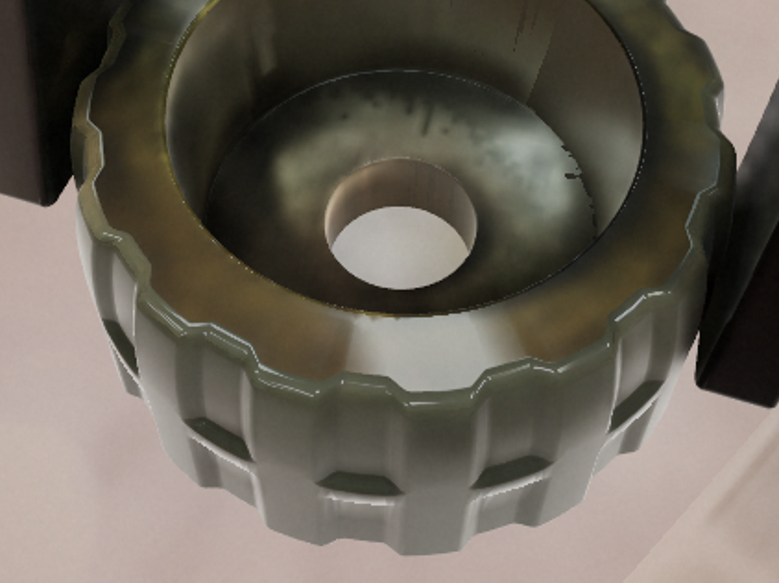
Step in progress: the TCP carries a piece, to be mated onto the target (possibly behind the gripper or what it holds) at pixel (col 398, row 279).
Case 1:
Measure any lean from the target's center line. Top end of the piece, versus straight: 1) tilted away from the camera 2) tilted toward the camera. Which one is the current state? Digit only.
1

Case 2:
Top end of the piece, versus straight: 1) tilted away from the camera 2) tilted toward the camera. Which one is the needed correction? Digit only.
2

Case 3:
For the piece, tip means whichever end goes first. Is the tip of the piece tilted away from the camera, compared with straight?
No
